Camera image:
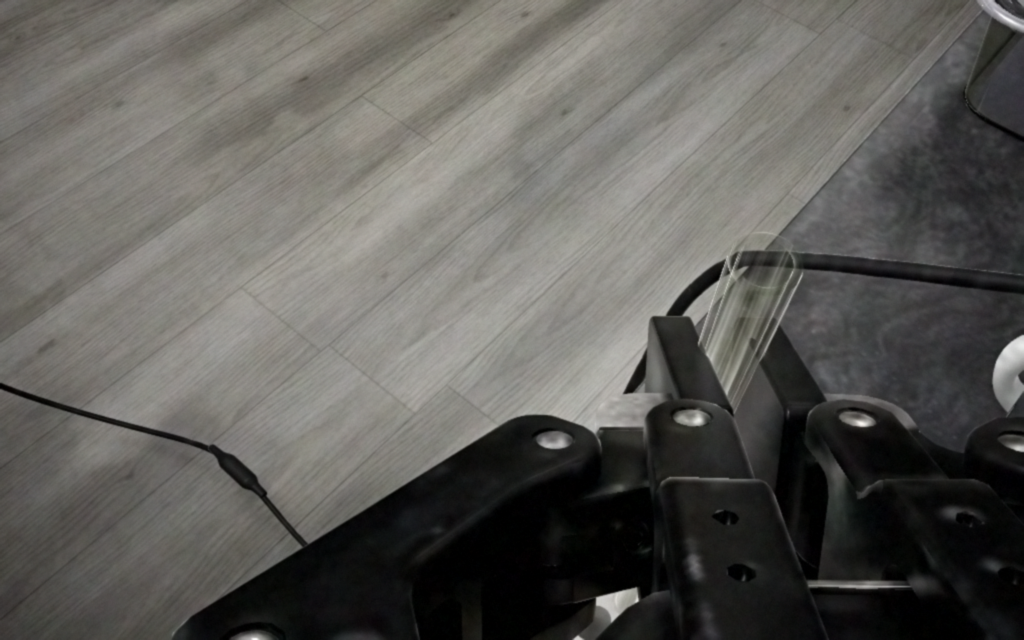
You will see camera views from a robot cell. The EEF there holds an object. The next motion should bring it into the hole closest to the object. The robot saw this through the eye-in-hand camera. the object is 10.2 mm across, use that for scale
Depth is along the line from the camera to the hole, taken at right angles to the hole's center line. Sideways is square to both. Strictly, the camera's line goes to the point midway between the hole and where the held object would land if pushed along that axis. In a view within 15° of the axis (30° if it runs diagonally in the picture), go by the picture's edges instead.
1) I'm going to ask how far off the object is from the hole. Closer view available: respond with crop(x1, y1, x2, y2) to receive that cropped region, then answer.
crop(540, 440, 740, 640)
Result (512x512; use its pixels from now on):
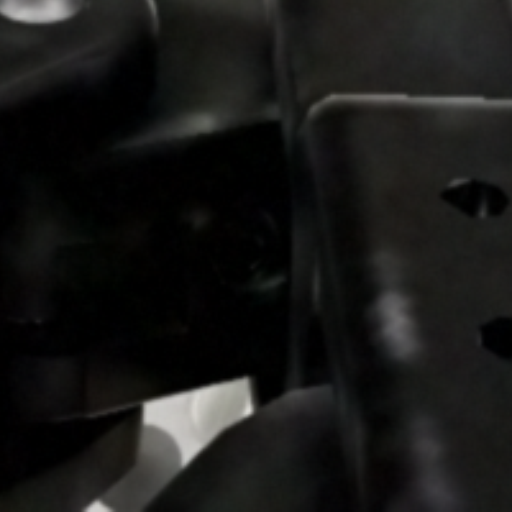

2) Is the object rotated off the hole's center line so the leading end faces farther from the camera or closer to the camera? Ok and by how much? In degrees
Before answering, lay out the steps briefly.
Leading end at (225, 414)
10 mm back along its center line: (232, 396)
If it were straight, that would be at (205, 373)
The difference has a component of 28.6 px closer to the camera
At about 7.03 px/mm, that's 28.6 / 7.03 = 4.1 mm
Its tail end leans asin(4.1 / 10) = 24° that way, so its leading end points farther from the camera
Answer: farther, 24°

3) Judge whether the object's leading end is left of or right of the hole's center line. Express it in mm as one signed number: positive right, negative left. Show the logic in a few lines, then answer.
Leading end at (225, 414), hole at (135, 468)
Gap along the axis ≈ 2.6 mm
Pushed straight in, it lands at (230, 424)
Its miss has a component of 105.0 px right
Scale that way ≈ 7.82 px/mm
Offset = 105.0 / 7.82 = 13.4 mm
Answer: 13.4

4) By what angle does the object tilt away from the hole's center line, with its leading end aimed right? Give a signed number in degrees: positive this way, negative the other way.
-9
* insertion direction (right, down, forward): [0.33, 0.69, 0.64]
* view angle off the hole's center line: 33°
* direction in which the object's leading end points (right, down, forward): [0.02, 0.48, 0.88]
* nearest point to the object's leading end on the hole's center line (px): (129, 458)
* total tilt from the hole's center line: 26°
